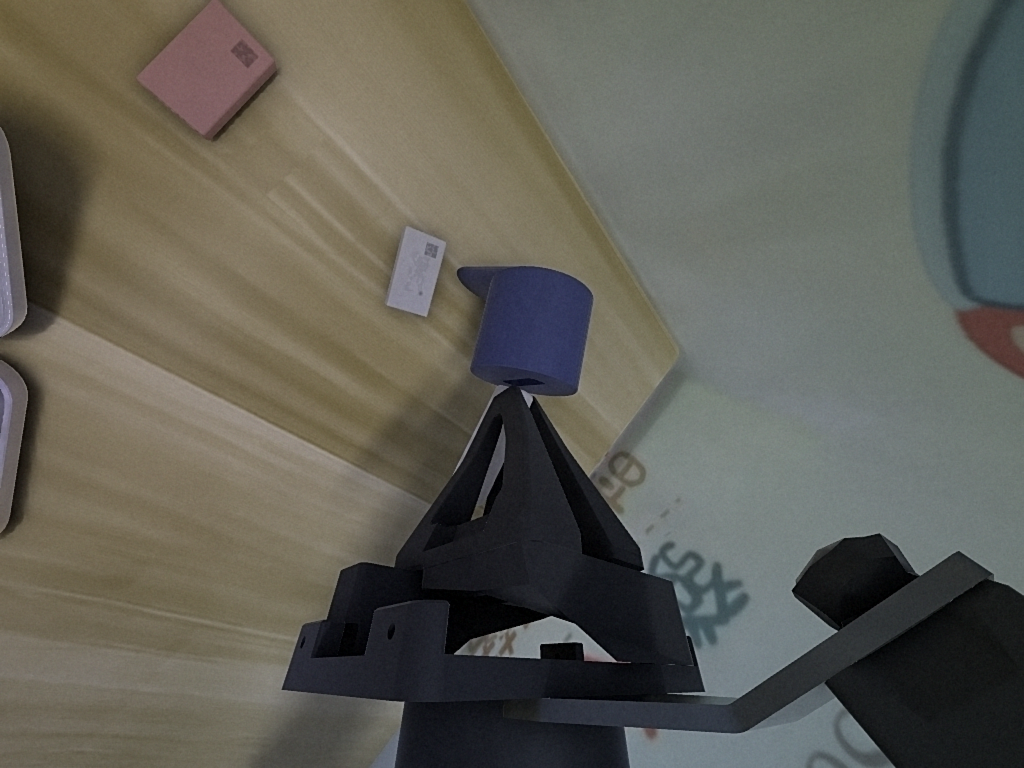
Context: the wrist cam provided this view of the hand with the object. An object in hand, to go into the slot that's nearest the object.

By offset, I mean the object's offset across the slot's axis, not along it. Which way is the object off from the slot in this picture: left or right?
left

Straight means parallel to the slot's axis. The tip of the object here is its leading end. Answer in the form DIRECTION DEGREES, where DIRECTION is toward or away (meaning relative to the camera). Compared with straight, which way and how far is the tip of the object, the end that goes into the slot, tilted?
toward 2

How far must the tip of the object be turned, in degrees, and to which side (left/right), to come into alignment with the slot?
14 degrees, left
